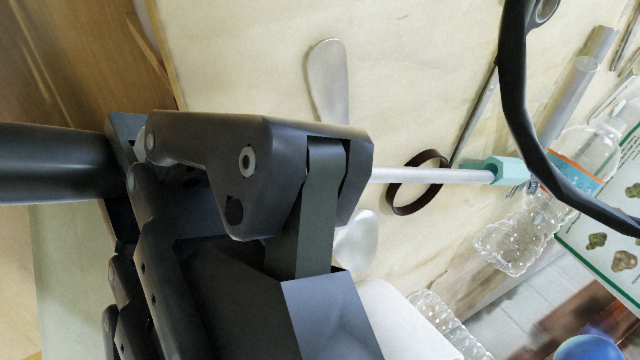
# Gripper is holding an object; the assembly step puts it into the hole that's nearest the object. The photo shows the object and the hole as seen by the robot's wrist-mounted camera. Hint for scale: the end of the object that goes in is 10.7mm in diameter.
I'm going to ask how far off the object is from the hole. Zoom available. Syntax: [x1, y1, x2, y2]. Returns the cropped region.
[420, 130, 520, 230]
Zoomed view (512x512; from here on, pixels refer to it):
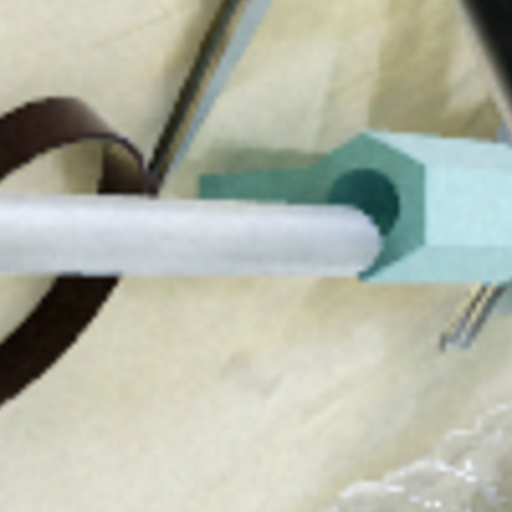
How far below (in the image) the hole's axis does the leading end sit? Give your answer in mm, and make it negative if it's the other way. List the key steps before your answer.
Leading end at (354, 241), hole at (362, 206)
Gap along the axis ≈ 2.1 mm
Pushed straight in, it lands at (360, 242)
Its miss has a component of 35.7 px down in the image
Scale that way ≈ 6.44 px/mm
Offset = 35.7 / 6.44 = 5.5 mm
So: 5.5
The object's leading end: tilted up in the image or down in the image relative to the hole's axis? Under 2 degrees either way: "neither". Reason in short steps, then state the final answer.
Leading end at (354, 241)
50 mm back along its center line: (170, 236)
If it were straight, that would be at (175, 236)
The difference has a component of 0.6 px down in the image
At about 7.17 px/mm, that's 0.6 / 7.17 = 0.1 mm
Its rear end leans asin(0.1 / 50) = 0° that way
So: neither
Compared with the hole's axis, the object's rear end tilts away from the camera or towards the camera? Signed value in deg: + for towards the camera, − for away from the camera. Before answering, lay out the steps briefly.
If it were straight, the object would be seen about 27° from end-on
It's seen about 28° from end-on
Its rear end leans 28 - 27 = 1° away from the camera, so its leading end points towards the camera
So: -1
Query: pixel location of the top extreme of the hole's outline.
(364, 167)
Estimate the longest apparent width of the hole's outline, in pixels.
77 px
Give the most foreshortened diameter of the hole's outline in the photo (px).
74 px
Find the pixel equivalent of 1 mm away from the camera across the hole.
6.2
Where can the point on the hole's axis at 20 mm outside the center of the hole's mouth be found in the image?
(295, 202)
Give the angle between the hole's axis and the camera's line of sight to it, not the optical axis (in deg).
27 degrees
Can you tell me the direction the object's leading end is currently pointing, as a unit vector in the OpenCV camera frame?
[0.78, 0.01, 0.63]
